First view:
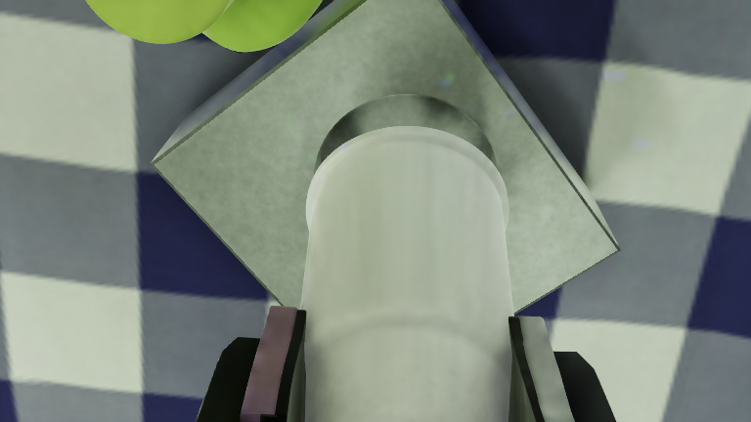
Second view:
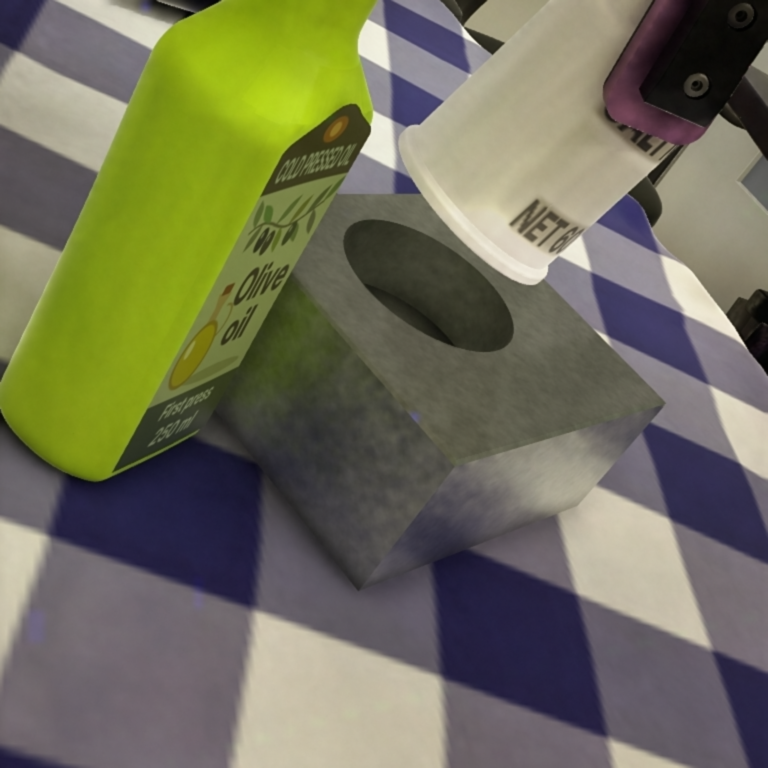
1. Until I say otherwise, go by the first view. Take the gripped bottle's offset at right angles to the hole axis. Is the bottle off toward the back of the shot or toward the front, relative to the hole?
Toward the front
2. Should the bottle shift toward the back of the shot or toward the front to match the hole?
Toward the back
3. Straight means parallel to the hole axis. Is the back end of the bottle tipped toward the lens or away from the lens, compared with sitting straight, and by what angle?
Away from the lens, 14°
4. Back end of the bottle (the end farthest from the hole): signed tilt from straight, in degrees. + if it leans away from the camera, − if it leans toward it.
14°
